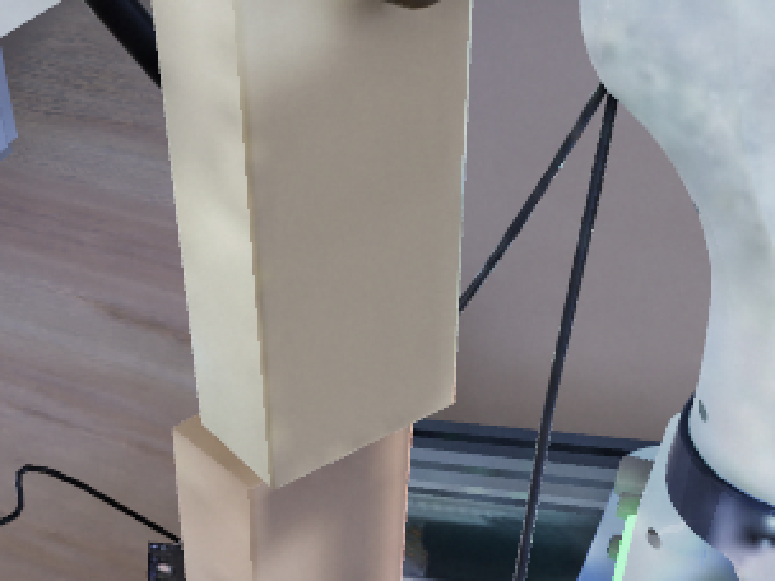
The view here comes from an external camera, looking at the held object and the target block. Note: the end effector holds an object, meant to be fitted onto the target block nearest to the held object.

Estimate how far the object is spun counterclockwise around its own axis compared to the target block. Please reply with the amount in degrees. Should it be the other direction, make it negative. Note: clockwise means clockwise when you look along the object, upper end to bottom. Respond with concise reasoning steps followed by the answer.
Across its bottom, its midline runs from [235, 457] to [414, 374]
Matched to the target block, that would run from [242, 463] to [406, 369]
So it's rolled about 6° clockwise
So: -6
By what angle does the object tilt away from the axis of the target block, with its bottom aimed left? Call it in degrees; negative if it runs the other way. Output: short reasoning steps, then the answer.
Bottom at [327, 414]
30 mm back along its center line: [321, 172]
If it were straight, that would be at [326, 173]
The difference has a component of 5.3 px left
At about 10.3 px/mm, that's 5.3 / 10.3 = 0.5 mm
Its upper end leans asin(0.5 / 30) = 1° that way, so its bottom points right
So: -1
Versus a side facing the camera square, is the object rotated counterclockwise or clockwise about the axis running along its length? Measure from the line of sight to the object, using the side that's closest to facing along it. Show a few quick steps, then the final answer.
Across its bottom, its midline runs from [235, 457] to [414, 374]
Square to the camera, that would run from [217, 417] to [439, 411]
So it's rolled about 35° counterclockwise
So: counterclockwise
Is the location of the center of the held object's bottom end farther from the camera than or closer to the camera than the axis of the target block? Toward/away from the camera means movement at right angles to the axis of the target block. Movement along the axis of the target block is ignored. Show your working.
Bottom at [327, 414], target block at [293, 410]
Gap along the axis ≈ 2.1 mm
Pushed straight on, it lands at [327, 428]
Its miss has a component of 19.2 px closer to the camera
Scale that way ≈ 5.4 px/mm
Offset = 19.2 / 5.4 = 3.6 mm
So: closer
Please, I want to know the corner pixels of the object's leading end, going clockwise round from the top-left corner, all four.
[199, 424], [374, 345], [456, 404], [273, 493]
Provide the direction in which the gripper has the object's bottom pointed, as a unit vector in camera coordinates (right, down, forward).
[0.10, 0.75, 0.65]
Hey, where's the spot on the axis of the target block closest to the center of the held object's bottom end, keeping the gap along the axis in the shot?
[293, 396]
